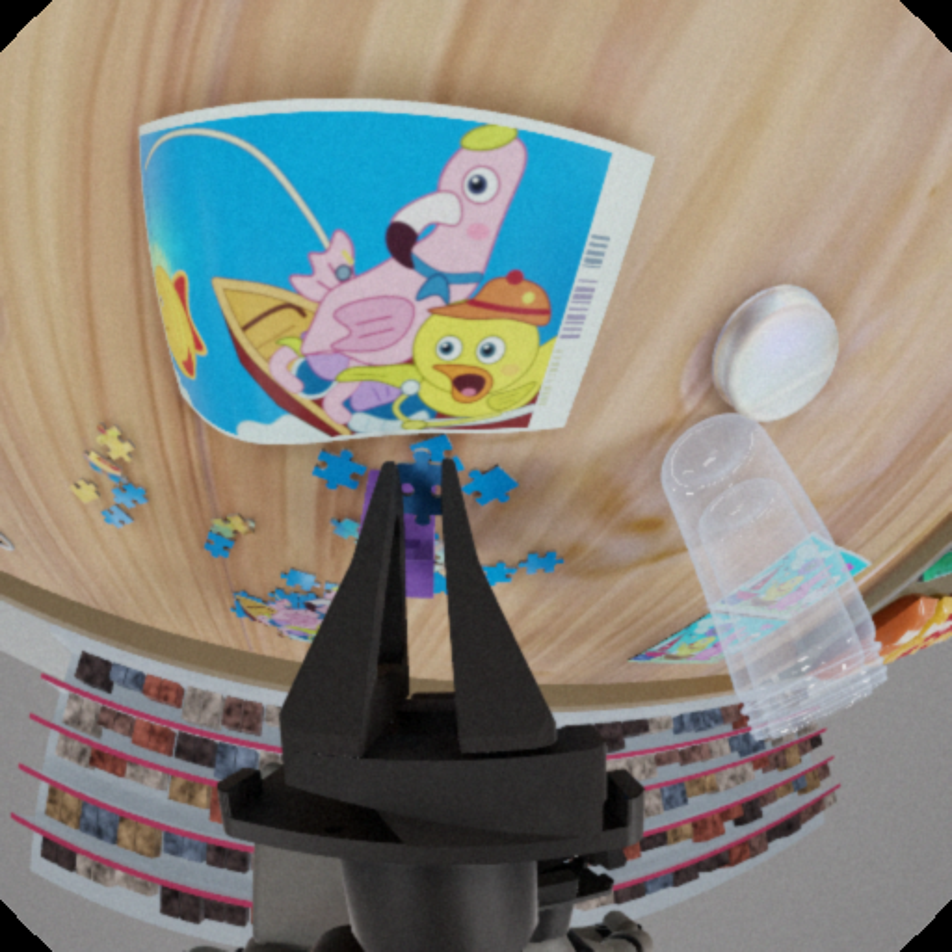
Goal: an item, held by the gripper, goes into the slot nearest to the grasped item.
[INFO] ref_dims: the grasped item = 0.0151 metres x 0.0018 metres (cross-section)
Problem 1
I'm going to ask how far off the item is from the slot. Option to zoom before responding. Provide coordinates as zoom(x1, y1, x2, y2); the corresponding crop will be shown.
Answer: zoom(320, 430, 510, 620)
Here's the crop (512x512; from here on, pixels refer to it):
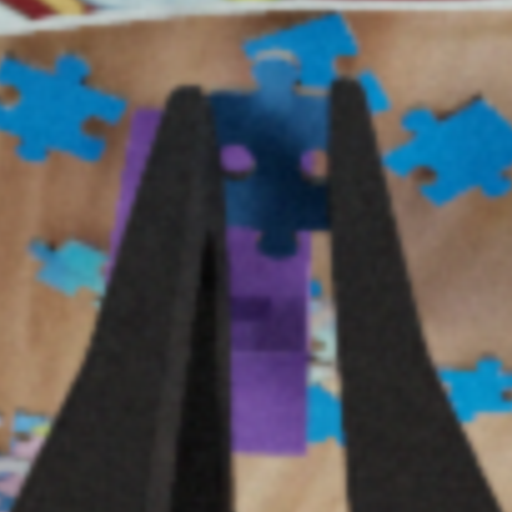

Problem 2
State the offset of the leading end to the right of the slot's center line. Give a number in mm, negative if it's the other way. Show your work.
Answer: Leading end at [278, 254], slot at [205, 307]
Gap along the axis ≈ 12.1 mm
Pushed straight in, it lands at [279, 310]
Its miss has a component of 73.7 px right
Scale that way ≈ 7.54 px/mm
Offset = 73.7 / 7.54 = 9.8 mm
Answer: 9.8

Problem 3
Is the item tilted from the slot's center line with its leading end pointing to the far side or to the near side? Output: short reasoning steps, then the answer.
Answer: If it were straight, the item would be seen about 38° from end-on
It's seen about 46° from end-on
Its rear end leans 46 - 38 = 8° to the far side, so its leading end points to the near side
Answer: Near side

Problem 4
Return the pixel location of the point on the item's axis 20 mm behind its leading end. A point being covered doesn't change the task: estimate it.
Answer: [276, 126]

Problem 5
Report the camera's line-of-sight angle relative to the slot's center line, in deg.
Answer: 36

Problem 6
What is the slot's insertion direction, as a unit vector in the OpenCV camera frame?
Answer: [-0.08, 0.70, 0.71]

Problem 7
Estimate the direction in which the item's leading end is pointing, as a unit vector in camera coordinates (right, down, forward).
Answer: [-0.07, 0.80, 0.60]

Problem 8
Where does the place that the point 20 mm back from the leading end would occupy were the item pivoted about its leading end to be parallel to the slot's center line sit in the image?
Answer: [277, 144]

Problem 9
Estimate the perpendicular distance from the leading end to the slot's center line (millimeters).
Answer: 9.8
